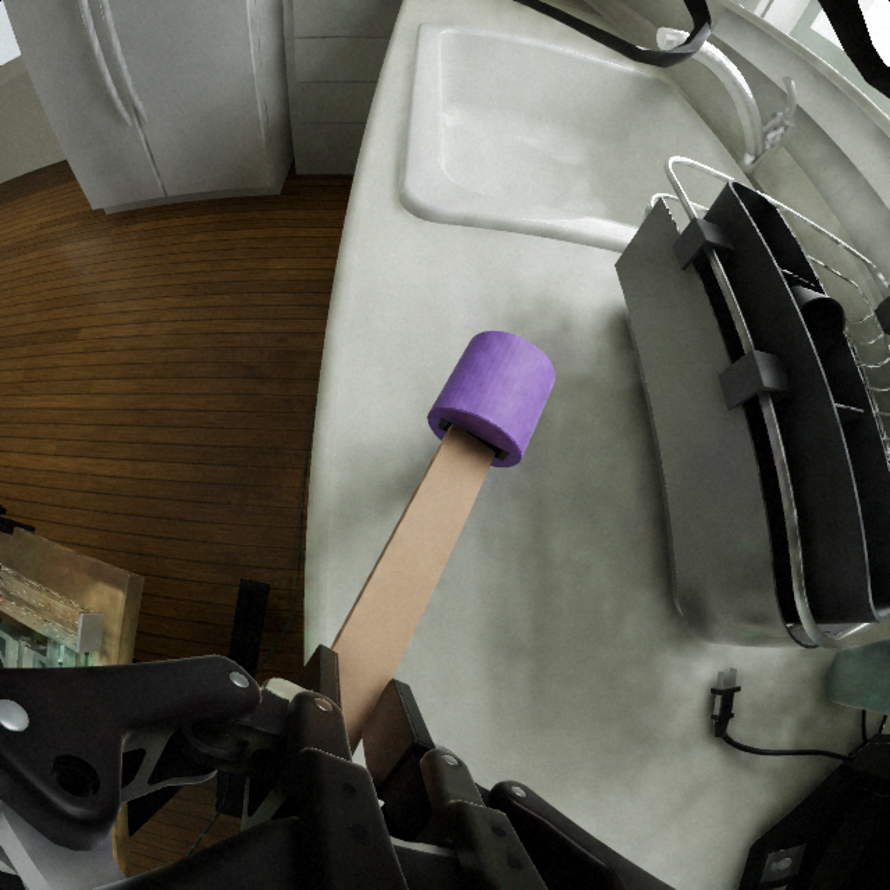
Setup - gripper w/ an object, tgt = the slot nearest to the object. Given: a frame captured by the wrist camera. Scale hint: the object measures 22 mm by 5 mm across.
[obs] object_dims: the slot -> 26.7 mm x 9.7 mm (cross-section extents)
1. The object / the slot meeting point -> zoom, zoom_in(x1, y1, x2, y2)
zoom_in(330, 340, 580, 590)
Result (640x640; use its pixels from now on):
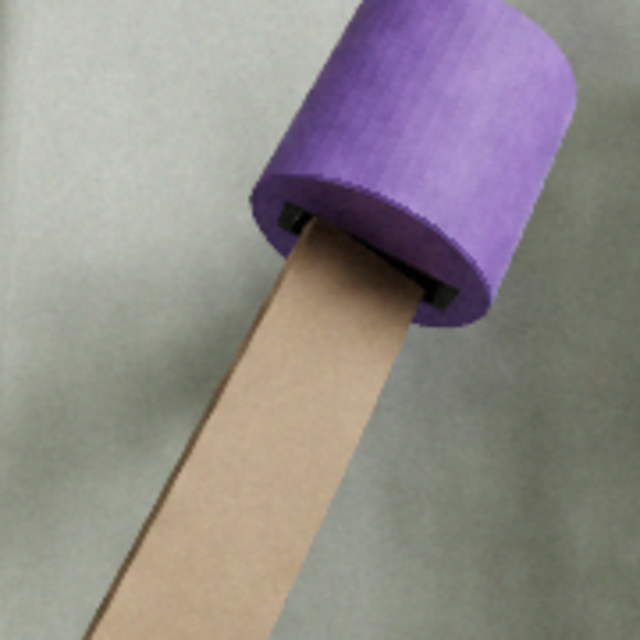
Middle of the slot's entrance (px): (366, 257)
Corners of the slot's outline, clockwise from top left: (299, 209), (445, 285), (430, 303), (290, 231)
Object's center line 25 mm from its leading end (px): (306, 379)
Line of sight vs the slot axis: 66 degrees
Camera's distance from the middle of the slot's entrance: 18.3 cm
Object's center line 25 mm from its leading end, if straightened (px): (298, 389)
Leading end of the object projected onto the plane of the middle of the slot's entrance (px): (369, 251)
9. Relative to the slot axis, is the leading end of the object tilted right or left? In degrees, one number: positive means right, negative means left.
-1
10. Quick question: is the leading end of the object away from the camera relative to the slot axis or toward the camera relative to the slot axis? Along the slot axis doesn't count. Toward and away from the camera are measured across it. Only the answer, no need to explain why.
Toward
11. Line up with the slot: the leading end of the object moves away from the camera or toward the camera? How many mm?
Away, 3 mm
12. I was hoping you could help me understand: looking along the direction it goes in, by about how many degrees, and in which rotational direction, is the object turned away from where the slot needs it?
14° clockwise
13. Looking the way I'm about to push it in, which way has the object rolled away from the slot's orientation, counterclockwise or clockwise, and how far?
Clockwise, 14°.
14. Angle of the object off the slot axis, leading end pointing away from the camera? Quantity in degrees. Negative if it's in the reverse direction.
+12
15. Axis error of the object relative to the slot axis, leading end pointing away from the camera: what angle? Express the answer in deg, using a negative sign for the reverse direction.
+12
